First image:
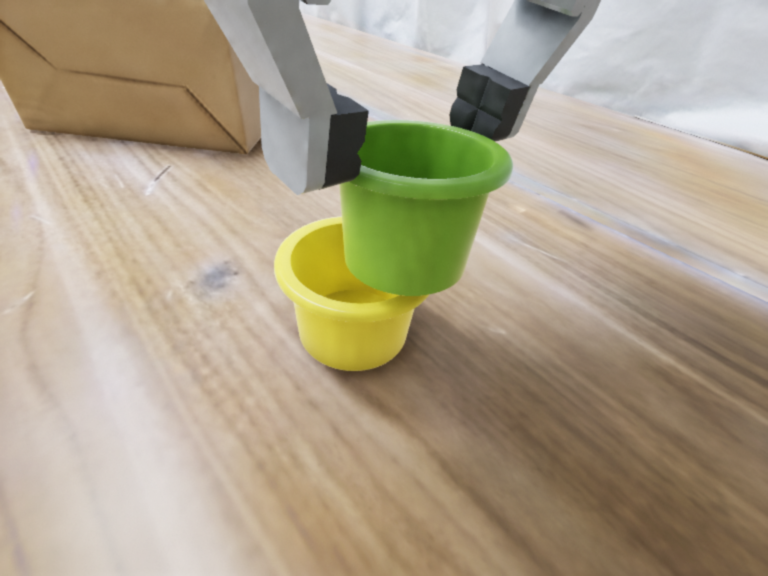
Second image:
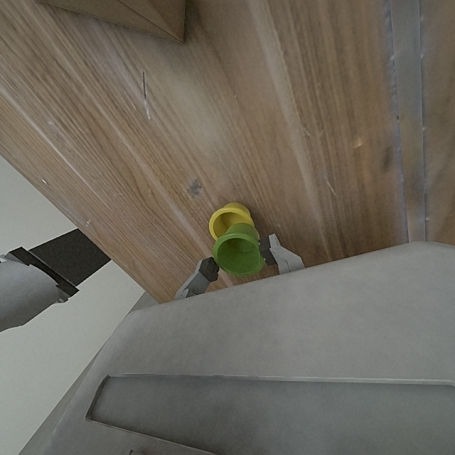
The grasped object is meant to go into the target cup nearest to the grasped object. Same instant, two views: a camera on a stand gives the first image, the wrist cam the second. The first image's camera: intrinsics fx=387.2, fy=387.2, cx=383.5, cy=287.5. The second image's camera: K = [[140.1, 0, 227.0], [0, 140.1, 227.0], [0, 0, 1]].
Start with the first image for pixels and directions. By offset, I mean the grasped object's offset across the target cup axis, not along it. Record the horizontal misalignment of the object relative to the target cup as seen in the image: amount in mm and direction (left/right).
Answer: 15.8 mm right

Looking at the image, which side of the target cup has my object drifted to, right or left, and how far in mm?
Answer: Right, 15.8 mm

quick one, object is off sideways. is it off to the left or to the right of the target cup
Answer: to the right

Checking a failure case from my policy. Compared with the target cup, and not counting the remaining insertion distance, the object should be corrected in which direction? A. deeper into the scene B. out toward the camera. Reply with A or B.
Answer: A

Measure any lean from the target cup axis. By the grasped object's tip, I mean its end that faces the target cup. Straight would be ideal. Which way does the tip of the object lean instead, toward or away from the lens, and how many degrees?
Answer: Toward the lens, 3°

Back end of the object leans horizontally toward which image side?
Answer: Left

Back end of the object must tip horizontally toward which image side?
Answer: Right
